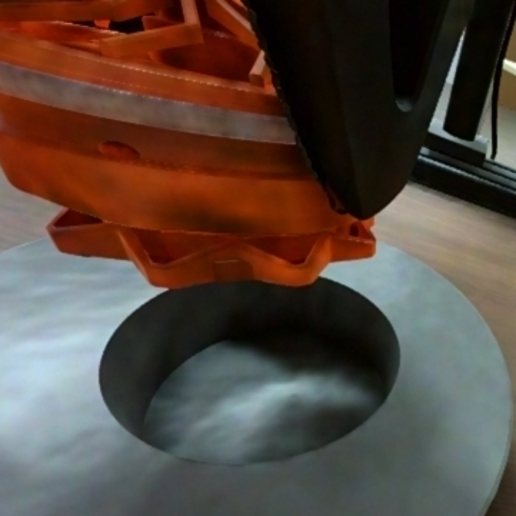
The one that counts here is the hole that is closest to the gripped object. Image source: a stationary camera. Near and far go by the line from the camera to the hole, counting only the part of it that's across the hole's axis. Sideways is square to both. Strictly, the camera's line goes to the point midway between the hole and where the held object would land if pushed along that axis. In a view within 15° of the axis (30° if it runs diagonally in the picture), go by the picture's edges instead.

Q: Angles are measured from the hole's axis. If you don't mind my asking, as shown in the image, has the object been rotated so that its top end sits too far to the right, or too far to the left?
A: Its top end sits 2° too far to the left.

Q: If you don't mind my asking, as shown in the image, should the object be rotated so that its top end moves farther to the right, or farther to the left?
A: Its top end should move 2° farther to the right.

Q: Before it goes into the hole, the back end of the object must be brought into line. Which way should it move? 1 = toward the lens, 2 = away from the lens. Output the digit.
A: 1

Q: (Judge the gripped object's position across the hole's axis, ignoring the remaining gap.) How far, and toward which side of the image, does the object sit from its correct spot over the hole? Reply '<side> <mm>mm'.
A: left 2.5mm

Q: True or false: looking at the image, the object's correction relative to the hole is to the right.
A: True

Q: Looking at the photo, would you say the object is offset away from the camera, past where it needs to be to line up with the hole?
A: Yes

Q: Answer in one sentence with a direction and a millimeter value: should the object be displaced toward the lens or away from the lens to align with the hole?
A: It should be displaced 13.0 mm toward the lens.
